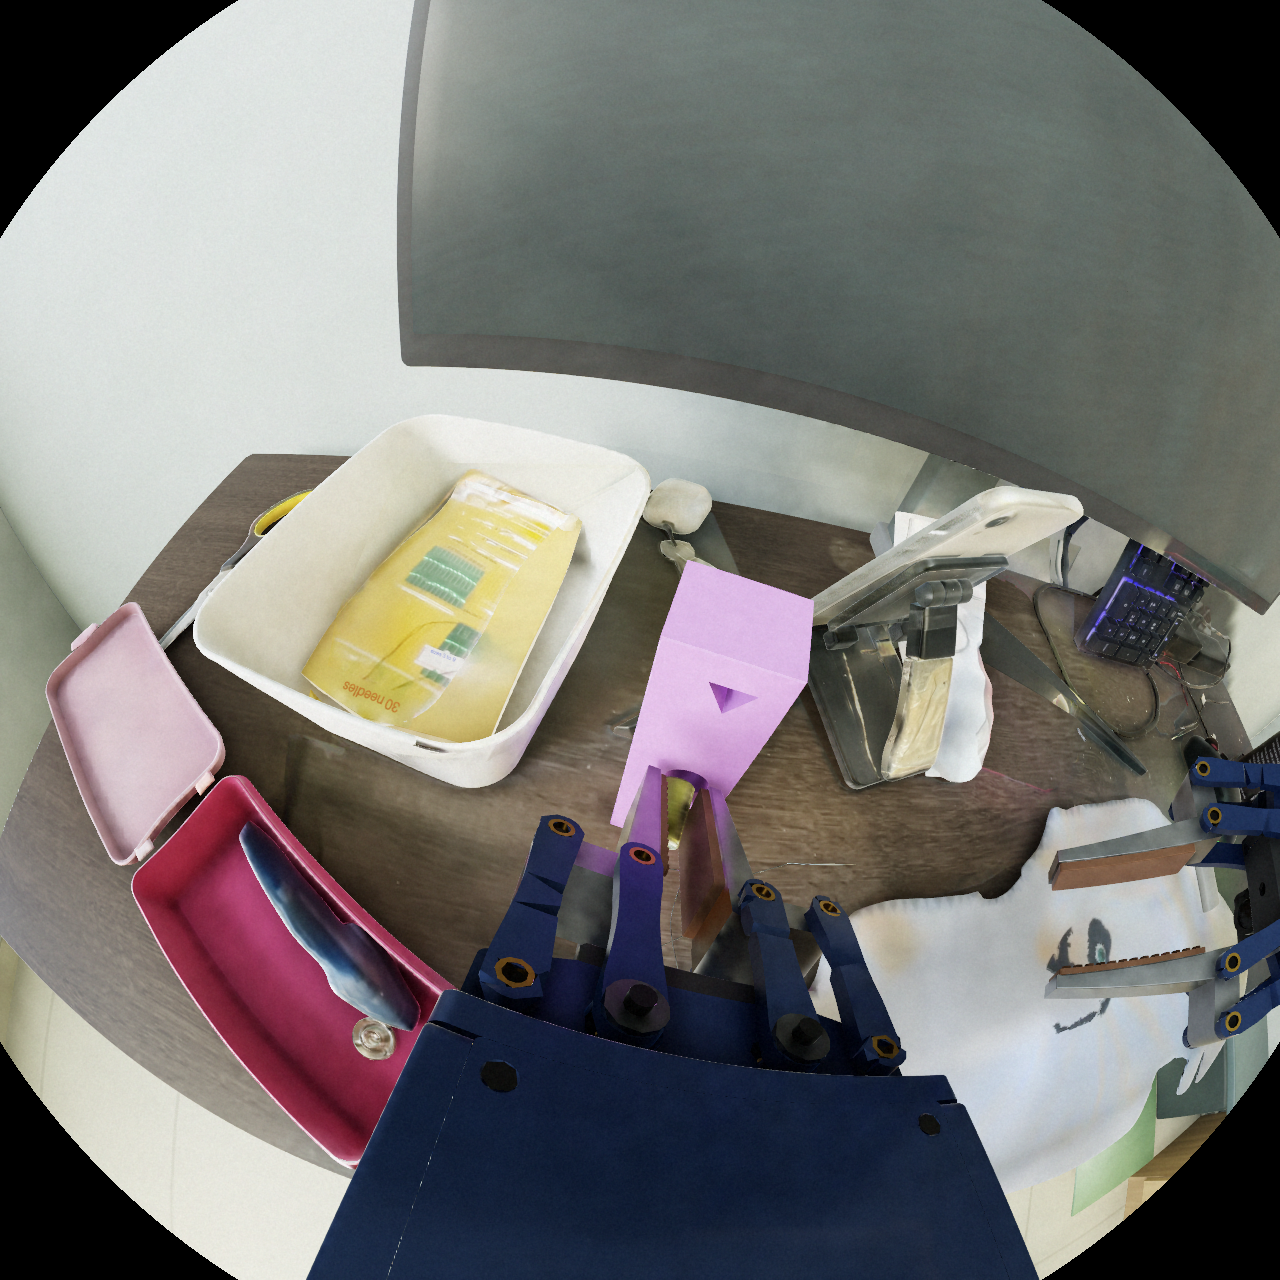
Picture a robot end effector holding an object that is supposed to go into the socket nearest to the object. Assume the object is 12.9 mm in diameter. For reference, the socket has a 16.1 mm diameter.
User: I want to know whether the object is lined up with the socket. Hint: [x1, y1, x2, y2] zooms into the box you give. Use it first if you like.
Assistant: [630, 740, 740, 850]
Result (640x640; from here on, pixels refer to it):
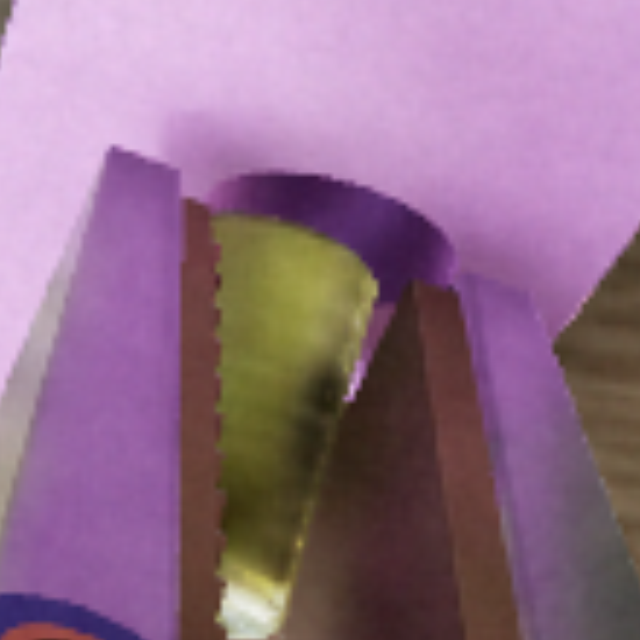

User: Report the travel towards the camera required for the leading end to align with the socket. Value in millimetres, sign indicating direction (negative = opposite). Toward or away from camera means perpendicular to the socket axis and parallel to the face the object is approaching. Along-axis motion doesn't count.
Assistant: -0.4

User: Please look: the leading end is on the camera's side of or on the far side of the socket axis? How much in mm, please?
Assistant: camera's side, 0.4 mm

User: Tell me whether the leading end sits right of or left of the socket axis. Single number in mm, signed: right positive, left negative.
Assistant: -2.8

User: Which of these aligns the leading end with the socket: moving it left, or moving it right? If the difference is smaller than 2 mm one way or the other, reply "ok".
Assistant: right

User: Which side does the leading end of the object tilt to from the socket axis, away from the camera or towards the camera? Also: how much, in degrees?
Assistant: towards, 7°

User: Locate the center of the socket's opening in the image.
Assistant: (328, 240)

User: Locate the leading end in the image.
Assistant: (277, 250)

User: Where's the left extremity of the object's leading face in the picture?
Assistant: (172, 222)

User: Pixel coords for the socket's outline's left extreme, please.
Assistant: (197, 205)

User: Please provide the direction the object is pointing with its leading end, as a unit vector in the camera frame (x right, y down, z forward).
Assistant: [0.28, -0.79, 0.55]

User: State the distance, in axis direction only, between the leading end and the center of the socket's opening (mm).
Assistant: 1.7 mm

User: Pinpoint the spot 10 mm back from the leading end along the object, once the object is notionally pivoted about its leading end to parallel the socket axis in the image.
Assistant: (234, 397)

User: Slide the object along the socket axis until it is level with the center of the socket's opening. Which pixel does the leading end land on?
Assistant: (284, 226)
